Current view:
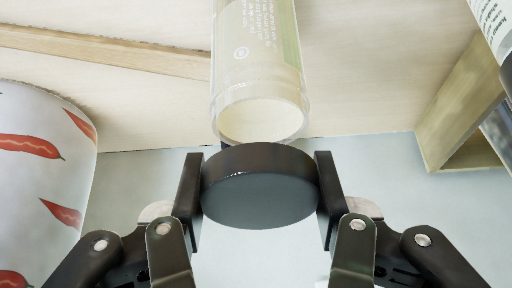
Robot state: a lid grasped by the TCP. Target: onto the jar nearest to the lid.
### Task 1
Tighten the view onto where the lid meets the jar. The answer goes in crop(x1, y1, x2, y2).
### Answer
crop(130, 90, 300, 260)
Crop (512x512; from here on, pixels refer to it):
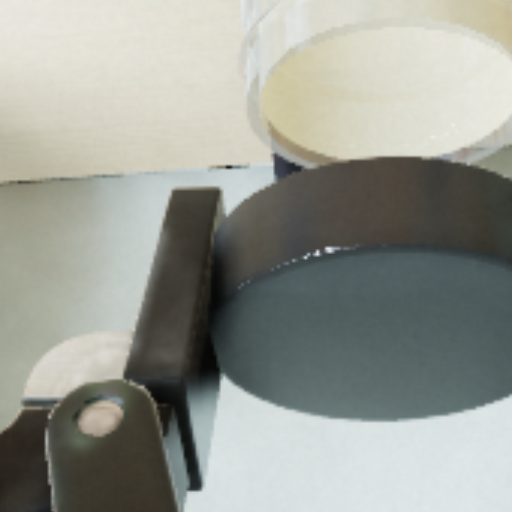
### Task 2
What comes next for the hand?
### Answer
Tilt the lid's tail end 7.9 degrees farther from the camera, pivoting on its leading end. Shift the lid 2.0 mm right and 0.5 mm farther from the camera. Then guide it straight on.
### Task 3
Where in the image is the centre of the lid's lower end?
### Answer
(388, 264)
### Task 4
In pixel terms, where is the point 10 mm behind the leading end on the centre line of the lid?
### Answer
(390, 326)
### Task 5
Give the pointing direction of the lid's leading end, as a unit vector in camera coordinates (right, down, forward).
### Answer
[-0.03, -0.79, 0.61]
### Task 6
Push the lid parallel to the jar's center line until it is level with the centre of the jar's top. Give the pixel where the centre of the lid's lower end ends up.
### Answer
(379, 107)
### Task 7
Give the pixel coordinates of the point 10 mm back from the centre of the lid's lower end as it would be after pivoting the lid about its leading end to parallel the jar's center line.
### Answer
(391, 330)
